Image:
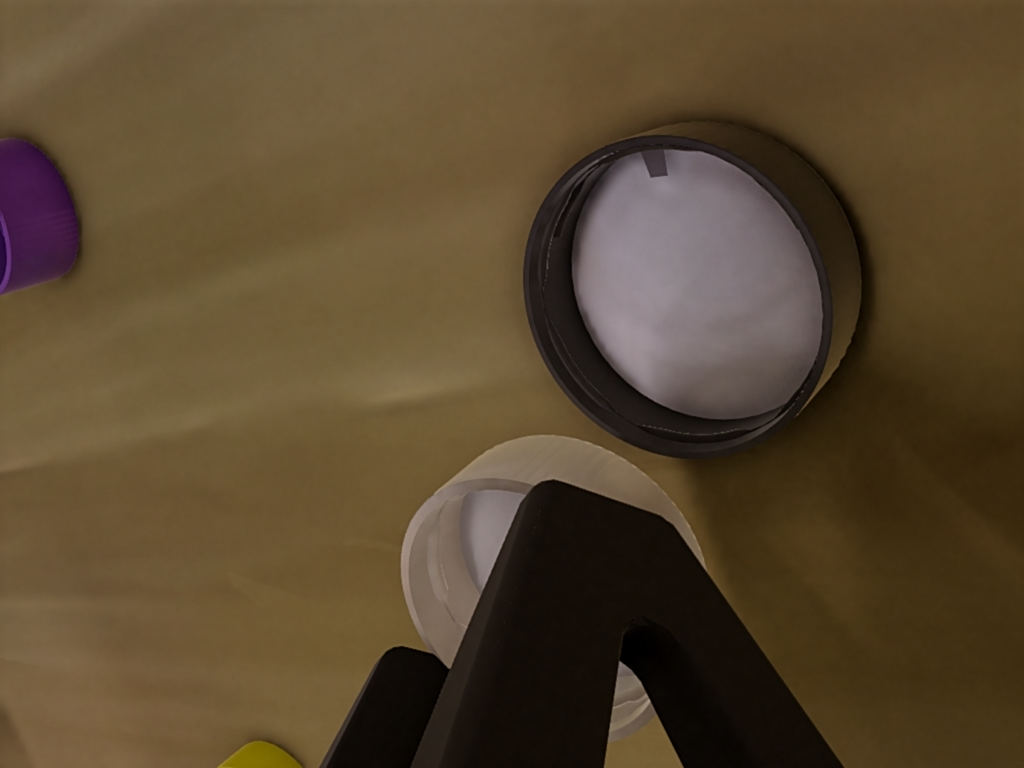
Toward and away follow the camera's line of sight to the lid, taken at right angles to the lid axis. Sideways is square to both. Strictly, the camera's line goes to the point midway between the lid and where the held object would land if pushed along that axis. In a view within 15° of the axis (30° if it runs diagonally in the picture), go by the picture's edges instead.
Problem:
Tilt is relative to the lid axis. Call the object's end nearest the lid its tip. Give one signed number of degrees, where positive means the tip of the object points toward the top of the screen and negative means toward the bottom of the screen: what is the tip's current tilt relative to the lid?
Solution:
3.8
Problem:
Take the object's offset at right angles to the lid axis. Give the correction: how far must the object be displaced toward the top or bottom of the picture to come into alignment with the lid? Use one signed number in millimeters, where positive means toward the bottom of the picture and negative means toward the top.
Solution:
-16.6 mm
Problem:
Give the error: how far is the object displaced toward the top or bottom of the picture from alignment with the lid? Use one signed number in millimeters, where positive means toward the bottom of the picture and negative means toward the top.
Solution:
+16.6 mm
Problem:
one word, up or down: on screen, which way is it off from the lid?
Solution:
down
